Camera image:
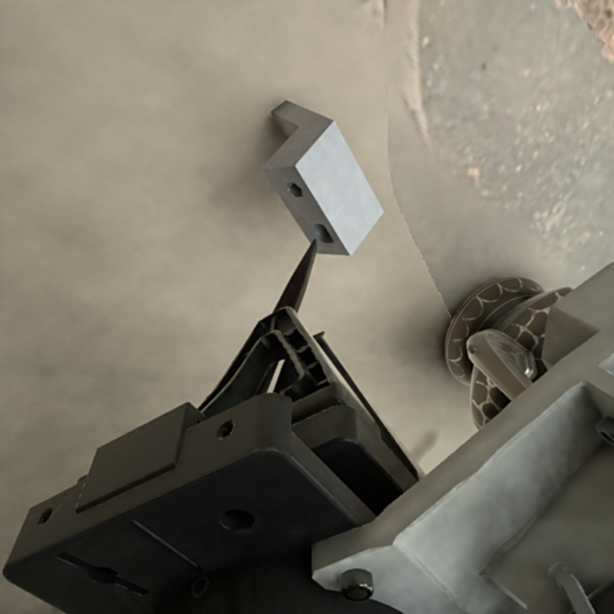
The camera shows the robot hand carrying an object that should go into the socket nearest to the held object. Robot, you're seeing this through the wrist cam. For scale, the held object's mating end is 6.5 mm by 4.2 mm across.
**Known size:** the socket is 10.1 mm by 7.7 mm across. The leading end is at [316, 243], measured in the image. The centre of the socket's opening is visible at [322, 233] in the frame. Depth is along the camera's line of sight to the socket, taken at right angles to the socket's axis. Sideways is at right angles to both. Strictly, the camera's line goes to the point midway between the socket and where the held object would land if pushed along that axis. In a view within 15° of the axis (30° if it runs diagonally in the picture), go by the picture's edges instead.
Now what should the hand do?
Tilt the object's rear end 11 deg left and 13 deg away from the camera, pivoting on its leading end. Roll it 24 deg counterclockwise, as seen from its rear end. Move the object 2.8 mm toward the camera. Then guide it straight in.

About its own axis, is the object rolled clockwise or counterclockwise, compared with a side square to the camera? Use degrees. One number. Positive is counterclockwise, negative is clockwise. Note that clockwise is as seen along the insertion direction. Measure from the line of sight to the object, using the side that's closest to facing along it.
+23

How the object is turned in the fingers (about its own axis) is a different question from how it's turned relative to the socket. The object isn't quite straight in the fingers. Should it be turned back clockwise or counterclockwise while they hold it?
It should be turned back counterclockwise, 30 degrees.

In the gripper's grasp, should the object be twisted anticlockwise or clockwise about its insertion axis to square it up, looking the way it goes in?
Anticlockwise

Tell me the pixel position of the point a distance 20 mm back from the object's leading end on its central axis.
[299, 280]

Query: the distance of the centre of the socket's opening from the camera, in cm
23.6 cm

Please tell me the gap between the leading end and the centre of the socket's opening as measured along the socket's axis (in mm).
3.6 mm

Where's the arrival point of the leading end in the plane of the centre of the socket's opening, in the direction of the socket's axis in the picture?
[321, 237]

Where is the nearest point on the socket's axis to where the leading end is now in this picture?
[317, 239]
